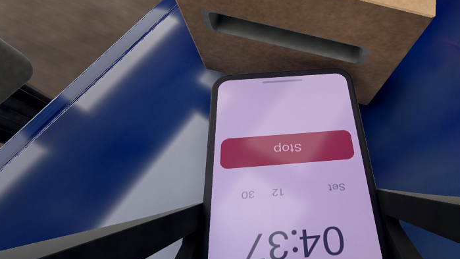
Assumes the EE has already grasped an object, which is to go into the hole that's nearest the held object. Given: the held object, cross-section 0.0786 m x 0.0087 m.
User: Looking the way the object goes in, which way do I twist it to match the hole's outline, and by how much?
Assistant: Clockwise, 6°
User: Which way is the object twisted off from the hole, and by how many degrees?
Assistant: Counterclockwise, 6°
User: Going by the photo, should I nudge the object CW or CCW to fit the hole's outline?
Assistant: Nudge it 6° CW.
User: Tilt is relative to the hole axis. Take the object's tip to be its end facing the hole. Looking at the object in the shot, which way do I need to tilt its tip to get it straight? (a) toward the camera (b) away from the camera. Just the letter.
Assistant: a
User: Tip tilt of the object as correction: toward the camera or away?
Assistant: As correction, the tip should be tilted 9° toward the camera.
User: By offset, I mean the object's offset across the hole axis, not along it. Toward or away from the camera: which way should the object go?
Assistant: Toward the camera
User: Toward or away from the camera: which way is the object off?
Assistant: Away from the camera
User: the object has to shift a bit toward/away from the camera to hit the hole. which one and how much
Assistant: toward, 14.3 mm
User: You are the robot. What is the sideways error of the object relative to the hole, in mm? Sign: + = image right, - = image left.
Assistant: +2.9 mm
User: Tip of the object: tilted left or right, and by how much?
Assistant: Left by 14°
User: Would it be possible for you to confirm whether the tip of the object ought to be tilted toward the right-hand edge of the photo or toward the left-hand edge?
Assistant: It ought to be tilted toward the right-hand edge.
